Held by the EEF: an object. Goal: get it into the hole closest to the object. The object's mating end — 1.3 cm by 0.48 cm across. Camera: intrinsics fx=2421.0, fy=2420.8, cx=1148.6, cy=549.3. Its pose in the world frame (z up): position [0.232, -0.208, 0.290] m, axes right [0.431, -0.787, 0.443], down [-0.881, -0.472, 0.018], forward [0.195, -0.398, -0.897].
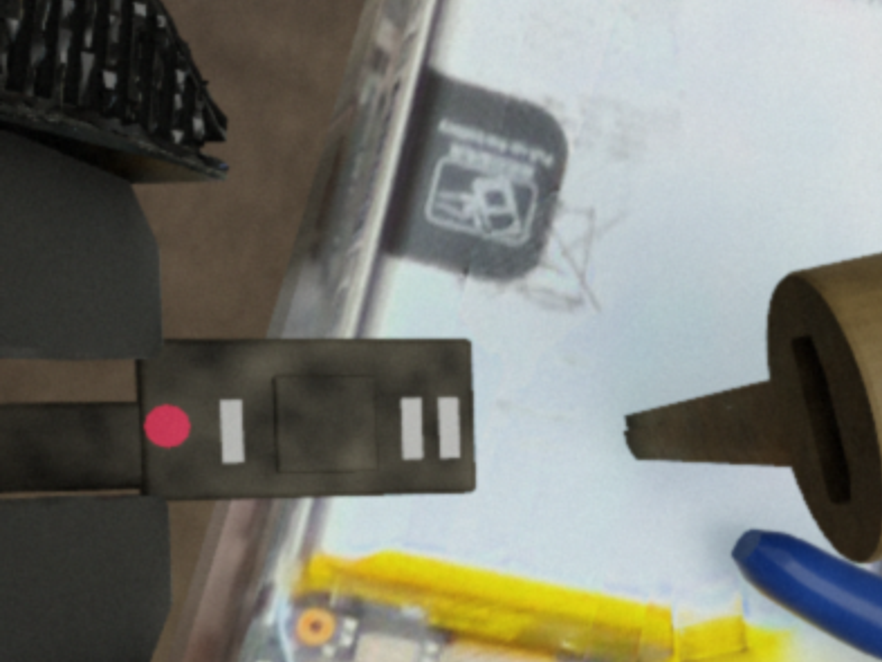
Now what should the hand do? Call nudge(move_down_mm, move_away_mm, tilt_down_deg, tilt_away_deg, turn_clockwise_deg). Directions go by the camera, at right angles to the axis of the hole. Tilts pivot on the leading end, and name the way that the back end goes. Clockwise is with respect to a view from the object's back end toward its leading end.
nudge(7.6, 2.8, 12, 0, -1)
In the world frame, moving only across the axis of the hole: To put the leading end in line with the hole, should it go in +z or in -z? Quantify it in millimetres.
2.5 mm -z
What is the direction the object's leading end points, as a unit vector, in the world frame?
[0.51, -0.86, 0.00]
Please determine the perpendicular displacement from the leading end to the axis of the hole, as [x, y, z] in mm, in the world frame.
[-5.6, -5.2, -2.5]
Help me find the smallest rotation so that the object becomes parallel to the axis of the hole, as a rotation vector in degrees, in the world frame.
[0, 0, 12]
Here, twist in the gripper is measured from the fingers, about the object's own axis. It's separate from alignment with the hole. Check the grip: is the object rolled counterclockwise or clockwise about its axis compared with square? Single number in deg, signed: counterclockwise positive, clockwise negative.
0
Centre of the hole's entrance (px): [823, 420]
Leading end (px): [471, 415]
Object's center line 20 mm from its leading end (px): [218, 419]
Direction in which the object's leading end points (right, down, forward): [0.90, -0.04, 0.44]
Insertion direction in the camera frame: [0.87, -0.25, 0.42]
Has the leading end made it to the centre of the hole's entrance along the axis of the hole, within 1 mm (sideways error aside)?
No
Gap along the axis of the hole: 31.0 mm
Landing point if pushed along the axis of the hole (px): [811, 336]
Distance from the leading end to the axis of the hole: 8.1 mm
